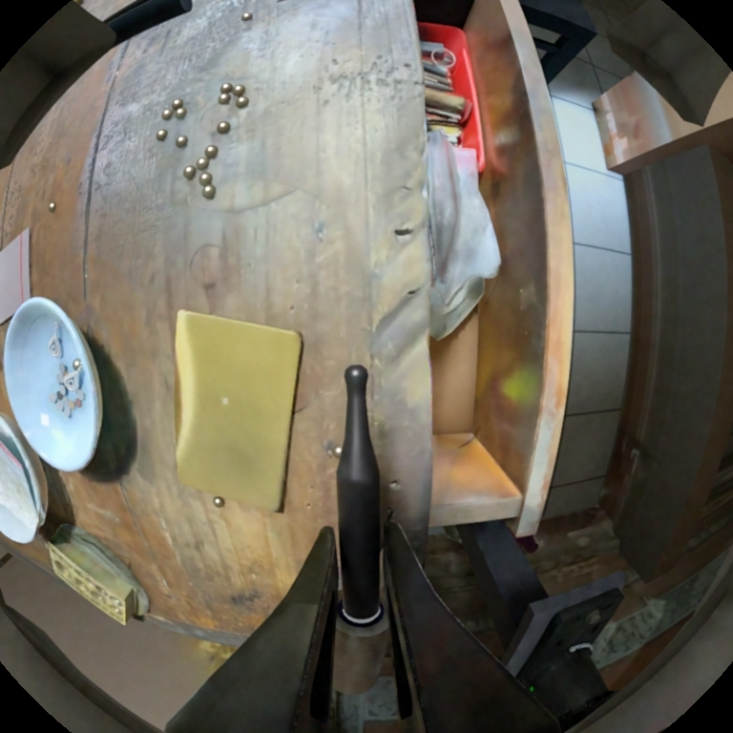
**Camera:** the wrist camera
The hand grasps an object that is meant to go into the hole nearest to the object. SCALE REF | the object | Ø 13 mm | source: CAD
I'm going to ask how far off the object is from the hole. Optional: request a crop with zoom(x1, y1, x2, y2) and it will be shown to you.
zoom(300, 520, 450, 670)
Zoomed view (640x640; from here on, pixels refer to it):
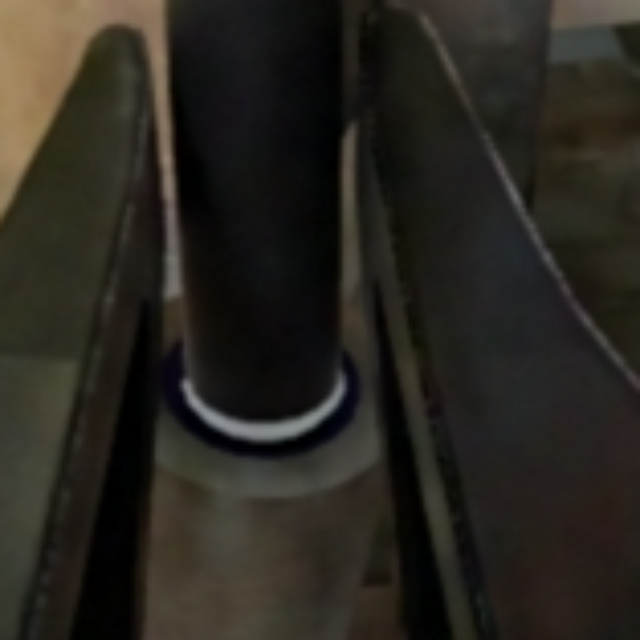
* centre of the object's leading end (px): [264, 399]
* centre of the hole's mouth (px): [261, 382]
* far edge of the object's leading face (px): [272, 353]
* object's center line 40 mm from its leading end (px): [254, 25]
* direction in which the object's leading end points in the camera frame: [0.01, 1.00, 0.06]
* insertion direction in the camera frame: [-0.08, 0.98, 0.19]
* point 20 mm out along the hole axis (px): [280, 242]
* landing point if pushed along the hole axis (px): [263, 409]

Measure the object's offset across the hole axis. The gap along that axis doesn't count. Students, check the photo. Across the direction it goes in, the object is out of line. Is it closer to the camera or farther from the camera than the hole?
Closer

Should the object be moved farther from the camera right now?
Yes

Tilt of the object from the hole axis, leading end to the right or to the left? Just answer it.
right

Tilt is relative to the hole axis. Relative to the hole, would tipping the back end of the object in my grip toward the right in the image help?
Yes

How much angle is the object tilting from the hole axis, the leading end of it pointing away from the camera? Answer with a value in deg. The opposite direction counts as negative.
-7
